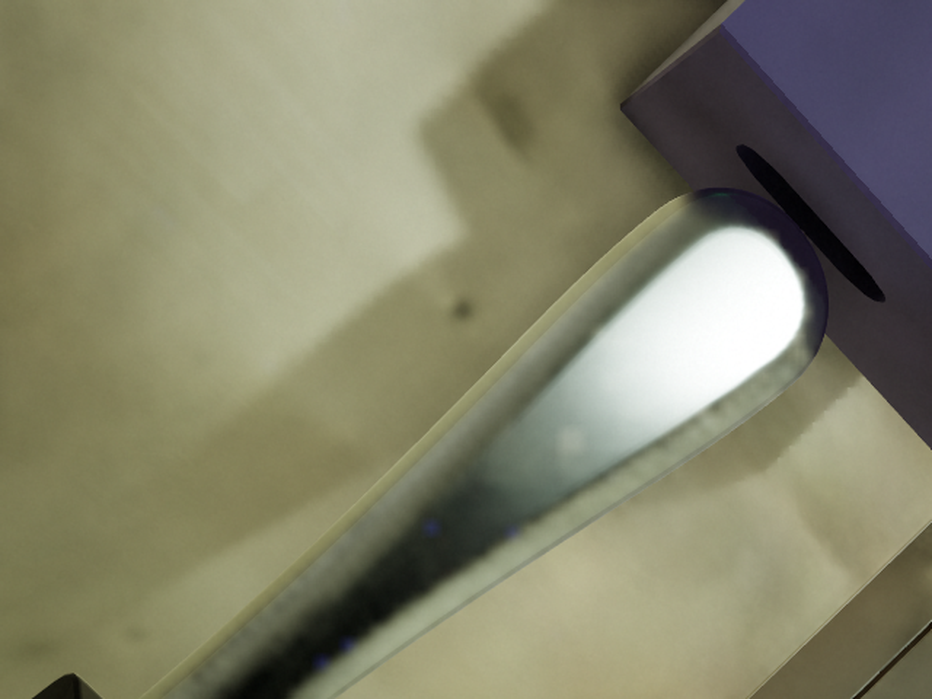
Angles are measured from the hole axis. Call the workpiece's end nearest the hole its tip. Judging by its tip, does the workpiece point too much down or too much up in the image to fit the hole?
down

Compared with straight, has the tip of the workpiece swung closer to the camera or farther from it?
farther

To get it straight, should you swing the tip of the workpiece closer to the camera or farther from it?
closer

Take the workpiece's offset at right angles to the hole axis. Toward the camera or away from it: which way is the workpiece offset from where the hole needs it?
Toward
